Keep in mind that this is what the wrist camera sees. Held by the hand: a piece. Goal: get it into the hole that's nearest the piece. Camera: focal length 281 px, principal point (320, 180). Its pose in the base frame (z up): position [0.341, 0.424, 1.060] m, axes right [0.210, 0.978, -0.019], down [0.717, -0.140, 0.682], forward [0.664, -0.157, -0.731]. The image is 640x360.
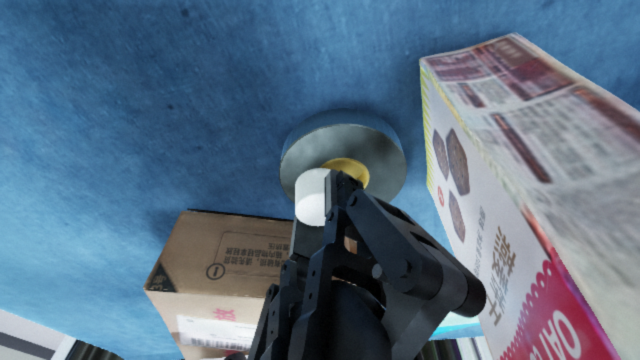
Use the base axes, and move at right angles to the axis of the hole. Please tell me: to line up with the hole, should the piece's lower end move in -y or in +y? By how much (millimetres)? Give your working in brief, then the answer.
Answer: Move right ≈ 16.6 mm, along [0.18, 0.98, 0.00]
Move away from the camera ≈ -0.2 mm, along [0.98, -0.18, 0.00]
y: 16.6 × 0.98 + -0.2 × -0.18 = 16.3 mm
So: 16.3 mm +y
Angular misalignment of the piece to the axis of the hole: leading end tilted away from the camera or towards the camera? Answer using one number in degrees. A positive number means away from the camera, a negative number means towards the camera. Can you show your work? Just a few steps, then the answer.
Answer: Leading end at (318, 184)
20 mm back along its center line: (321, 206)
If it were straight, that would be at (317, 206)
The difference has a component of 1.1 px away from the camera
At about 1.06 px/mm, that's 1.1 / 1.06 = 1.0 mm
Its tail end leans asin(1.0 / 20) = 3° that way, so its leading end points towards the camera
So: -3
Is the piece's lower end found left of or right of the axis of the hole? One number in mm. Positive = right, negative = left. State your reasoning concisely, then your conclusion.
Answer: Leading end at (318, 184), hole at (342, 179)
Gap along the axis ≈ 4.6 mm
Pushed straight in, it lands at (318, 179)
Its miss has a component of 24.0 px left
Scale that way ≈ 1.45 px/mm
Offset = 24.0 / 1.45 = 16.6 mm
So: -16.6
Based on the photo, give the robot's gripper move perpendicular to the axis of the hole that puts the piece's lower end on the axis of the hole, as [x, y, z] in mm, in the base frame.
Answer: [2.8, 16.3, 0.0]
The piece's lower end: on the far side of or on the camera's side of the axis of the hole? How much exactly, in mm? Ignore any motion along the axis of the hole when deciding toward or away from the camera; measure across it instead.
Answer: 0.2 mm to the far side
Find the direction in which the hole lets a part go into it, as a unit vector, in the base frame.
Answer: [0.00, 0.00, -1.00]
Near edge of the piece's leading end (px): (317, 167)
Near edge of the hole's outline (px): (342, 159)
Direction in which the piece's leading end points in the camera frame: [-0.11, -0.71, 0.69]
